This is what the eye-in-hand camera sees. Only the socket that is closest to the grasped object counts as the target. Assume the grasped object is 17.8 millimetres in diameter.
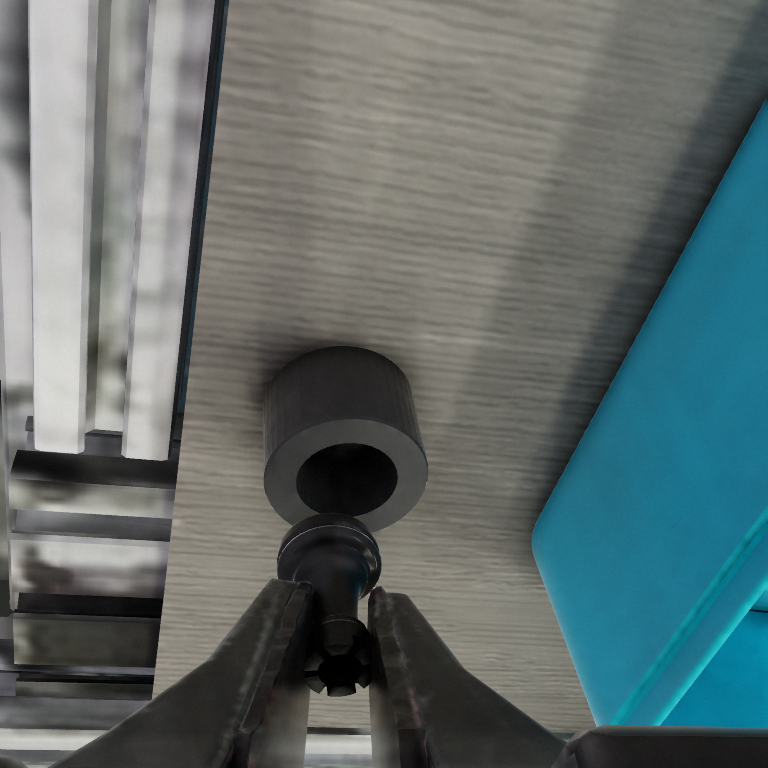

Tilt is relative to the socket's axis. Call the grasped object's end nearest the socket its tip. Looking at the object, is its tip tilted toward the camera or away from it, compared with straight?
away

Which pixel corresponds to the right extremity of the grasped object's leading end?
(377, 544)

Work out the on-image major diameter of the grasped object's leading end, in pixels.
100

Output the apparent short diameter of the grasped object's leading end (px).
77

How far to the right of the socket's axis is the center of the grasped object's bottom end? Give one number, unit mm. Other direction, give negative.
-5

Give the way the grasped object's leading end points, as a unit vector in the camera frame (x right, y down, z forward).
[-0.12, -0.49, 0.86]

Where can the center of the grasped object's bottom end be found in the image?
(327, 550)

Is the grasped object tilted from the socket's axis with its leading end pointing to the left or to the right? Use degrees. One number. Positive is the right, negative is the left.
-1

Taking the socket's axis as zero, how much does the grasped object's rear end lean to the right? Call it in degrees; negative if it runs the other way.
1

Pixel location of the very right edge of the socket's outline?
(397, 476)

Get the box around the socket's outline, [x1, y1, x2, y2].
[295, 443, 397, 517]

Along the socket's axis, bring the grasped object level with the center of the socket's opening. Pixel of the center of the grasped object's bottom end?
(322, 484)

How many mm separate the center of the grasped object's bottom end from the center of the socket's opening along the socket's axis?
17 mm

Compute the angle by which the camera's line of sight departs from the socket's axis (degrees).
44

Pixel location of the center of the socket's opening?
(347, 481)
